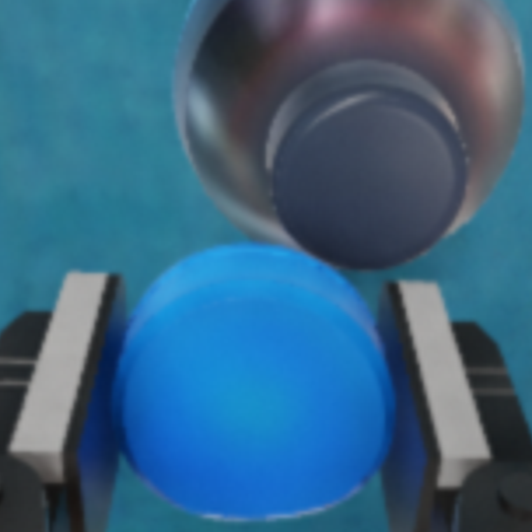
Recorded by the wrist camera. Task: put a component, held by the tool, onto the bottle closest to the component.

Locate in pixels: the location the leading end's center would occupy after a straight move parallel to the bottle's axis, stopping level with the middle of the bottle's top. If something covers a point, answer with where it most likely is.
(255, 305)
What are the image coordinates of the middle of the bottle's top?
(371, 187)
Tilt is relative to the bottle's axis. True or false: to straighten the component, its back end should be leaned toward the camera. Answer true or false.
false
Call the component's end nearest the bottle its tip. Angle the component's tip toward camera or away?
toward
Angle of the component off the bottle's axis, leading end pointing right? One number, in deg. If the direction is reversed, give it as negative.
-2
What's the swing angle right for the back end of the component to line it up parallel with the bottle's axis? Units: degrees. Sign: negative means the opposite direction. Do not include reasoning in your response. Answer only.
-2
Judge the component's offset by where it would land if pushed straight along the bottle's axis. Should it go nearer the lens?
Yes
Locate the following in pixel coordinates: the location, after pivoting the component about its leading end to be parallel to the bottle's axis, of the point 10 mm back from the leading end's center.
(251, 410)
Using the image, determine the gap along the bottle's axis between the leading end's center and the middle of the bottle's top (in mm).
17.5
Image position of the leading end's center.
(253, 367)
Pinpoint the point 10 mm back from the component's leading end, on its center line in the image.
(252, 400)
